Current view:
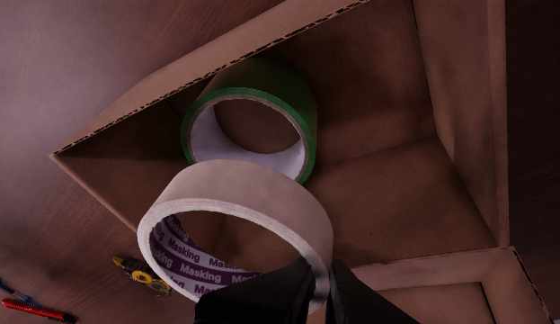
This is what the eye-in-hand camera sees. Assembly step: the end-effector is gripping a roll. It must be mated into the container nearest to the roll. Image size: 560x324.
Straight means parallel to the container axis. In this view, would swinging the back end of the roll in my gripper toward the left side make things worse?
Yes
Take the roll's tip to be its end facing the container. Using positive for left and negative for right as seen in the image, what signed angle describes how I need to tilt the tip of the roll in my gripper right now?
5°
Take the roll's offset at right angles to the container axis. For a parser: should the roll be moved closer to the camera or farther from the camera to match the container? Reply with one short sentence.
It should be moved closer to the camera.
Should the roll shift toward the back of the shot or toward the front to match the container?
Toward the front
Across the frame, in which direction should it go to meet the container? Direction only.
right
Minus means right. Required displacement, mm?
-9.8 mm
